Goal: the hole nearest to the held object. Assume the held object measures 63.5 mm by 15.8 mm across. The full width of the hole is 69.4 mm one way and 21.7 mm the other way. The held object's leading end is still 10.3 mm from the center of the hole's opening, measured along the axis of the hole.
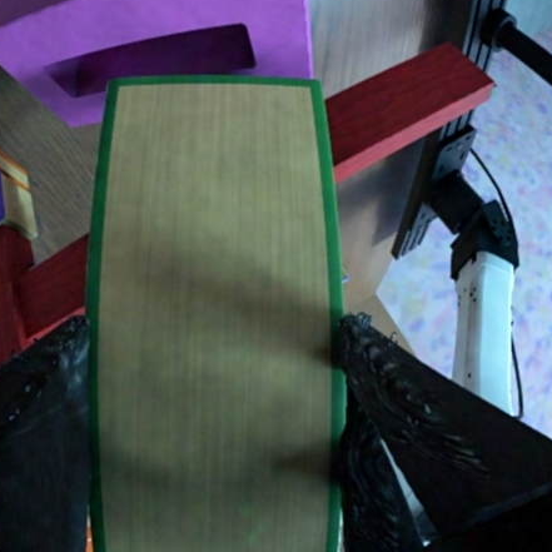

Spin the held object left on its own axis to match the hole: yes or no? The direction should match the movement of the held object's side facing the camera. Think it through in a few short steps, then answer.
Across its leading end, its midline runs from (113, 91) to (315, 92)
Matched to the hole, that would run from (121, 105) to (318, 77)
So it's rolled about 14° right
=> yes
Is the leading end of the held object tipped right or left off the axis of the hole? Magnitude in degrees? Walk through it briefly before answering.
Leading end at (214, 88)
50 mm back along its center line: (214, 246)
If it were straight, that would be at (209, 247)
The difference has a component of 3.9 px right
At about 3.79 px/mm, that's 3.9 / 3.79 = 1.0 mm
Its back end leans asin(1.0 / 50) = 1° that way, so its leading end points left
=> left, 1 degree
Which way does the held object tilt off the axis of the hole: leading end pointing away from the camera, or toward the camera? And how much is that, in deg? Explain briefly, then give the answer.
Leading end at (214, 88)
50 mm back along its center line: (214, 246)
If it were straight, that would be at (209, 247)
The difference has a component of 0.7 px toward the camera
At about 0.95 px/mm, that's 0.7 / 0.95 = 0.7 mm
Its back end leans asin(0.7 / 50) = 1° that way, so its leading end points away from the camera
=> away, 1 degree
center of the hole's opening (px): (145, 62)
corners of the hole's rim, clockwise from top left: (40, 67), (245, 22), (257, 67), (72, 98)
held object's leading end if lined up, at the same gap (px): (141, 88)
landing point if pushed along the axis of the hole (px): (215, 63)
